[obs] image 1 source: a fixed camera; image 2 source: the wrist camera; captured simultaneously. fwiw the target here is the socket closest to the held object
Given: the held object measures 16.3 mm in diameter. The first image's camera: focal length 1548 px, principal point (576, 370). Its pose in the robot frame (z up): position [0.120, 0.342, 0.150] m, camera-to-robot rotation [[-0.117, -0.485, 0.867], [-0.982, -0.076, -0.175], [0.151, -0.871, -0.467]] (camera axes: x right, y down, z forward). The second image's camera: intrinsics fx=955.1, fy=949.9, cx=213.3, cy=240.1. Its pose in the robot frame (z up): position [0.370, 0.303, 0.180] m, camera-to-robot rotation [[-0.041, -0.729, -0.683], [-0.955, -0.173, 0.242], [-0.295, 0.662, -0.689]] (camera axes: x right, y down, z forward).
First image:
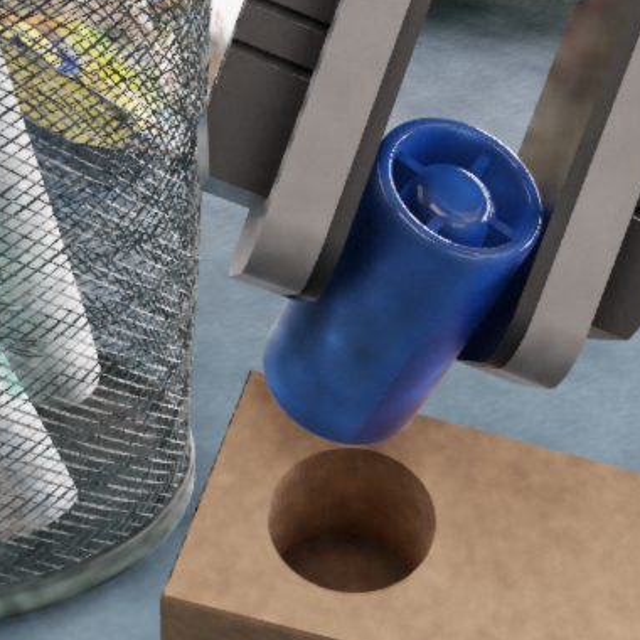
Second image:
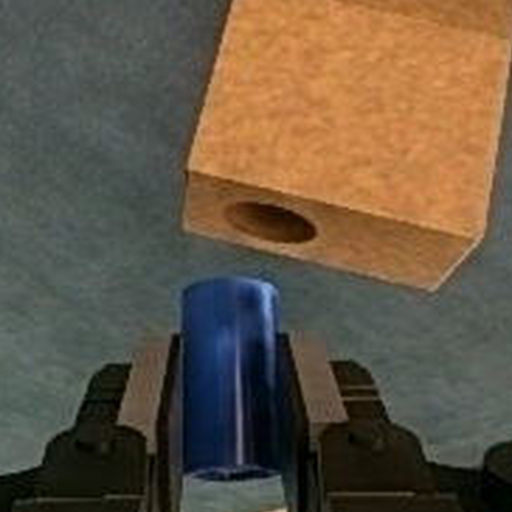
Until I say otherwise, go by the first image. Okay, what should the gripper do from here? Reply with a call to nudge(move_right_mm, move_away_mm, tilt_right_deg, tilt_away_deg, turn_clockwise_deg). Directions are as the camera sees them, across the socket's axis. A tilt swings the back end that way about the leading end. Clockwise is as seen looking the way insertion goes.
nudge(3.3, -6.2, -15, 1, 0)
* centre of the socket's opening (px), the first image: (352, 518)
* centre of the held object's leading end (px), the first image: (342, 374)
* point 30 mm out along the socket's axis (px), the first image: (382, 345)
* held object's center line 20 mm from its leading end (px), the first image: (417, 256)
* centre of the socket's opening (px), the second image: (268, 223)
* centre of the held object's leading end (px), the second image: (228, 292)
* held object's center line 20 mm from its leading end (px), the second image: (231, 410)
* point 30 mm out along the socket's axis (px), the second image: (230, 383)
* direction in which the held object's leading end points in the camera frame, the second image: [-0.02, -0.93, 0.36]
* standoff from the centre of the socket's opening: 16.2 mm
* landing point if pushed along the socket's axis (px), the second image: (249, 206)
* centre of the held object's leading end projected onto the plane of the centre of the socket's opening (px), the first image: (329, 463)
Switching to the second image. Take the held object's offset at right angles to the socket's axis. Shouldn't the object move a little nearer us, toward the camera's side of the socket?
No
